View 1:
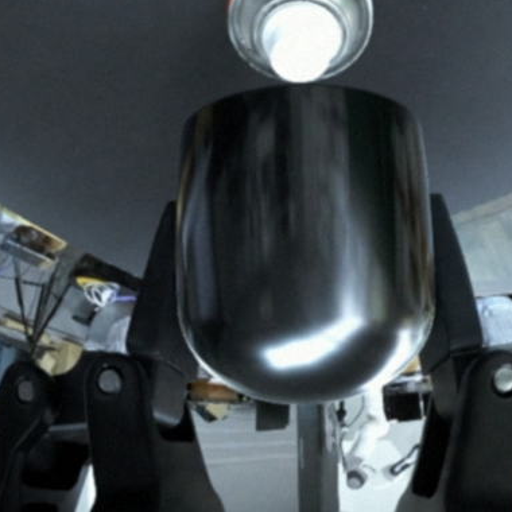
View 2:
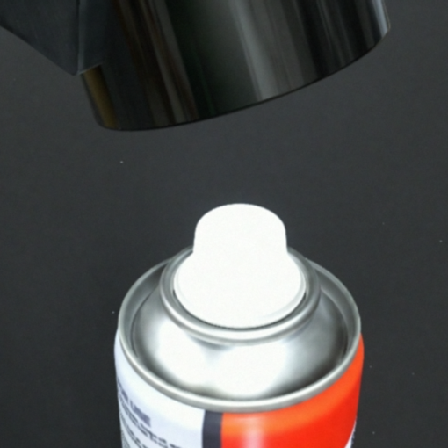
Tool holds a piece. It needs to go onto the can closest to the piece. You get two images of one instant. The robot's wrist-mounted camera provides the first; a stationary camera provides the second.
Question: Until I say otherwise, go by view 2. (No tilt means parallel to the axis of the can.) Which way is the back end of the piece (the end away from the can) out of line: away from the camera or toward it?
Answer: Away from the camera
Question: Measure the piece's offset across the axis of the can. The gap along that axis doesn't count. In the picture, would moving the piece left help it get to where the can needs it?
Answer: No
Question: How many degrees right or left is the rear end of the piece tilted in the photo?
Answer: 18° left.
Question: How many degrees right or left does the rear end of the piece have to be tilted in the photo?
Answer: 18° right.
